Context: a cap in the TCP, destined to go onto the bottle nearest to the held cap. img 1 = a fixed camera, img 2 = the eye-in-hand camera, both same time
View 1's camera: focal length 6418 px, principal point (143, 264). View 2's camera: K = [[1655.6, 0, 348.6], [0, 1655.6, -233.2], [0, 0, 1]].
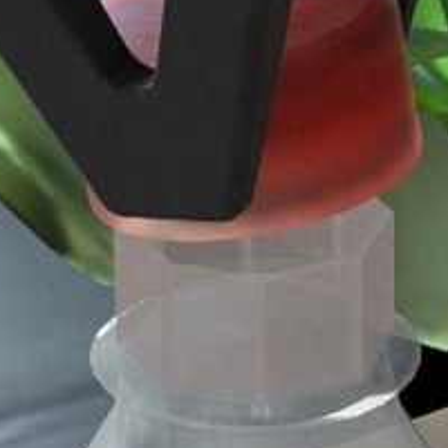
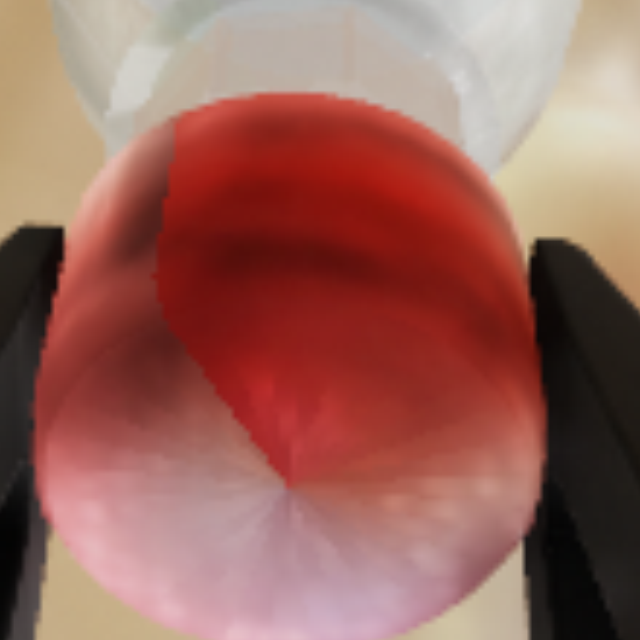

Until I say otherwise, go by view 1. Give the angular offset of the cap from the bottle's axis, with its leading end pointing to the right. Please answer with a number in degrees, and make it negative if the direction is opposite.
+9
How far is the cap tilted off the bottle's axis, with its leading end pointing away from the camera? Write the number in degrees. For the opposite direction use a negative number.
-4
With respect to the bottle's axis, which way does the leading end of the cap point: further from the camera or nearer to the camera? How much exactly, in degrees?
4° nearer
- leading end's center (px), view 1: (255, 170)
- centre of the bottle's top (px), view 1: (254, 217)
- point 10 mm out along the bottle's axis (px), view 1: (253, 125)
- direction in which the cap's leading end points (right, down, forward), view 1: [0.18, 0.90, 0.39]
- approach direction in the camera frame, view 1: [0.02, 0.89, 0.46]
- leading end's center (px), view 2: (296, 284)
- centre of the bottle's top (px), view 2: (296, 246)
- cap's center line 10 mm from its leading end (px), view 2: (293, 395)
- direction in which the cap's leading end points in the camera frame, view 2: [-0.01, -0.42, 0.91]
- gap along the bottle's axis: 5 mm
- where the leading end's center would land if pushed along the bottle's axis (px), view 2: (298, 243)
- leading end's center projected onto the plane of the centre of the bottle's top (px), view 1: (256, 218)
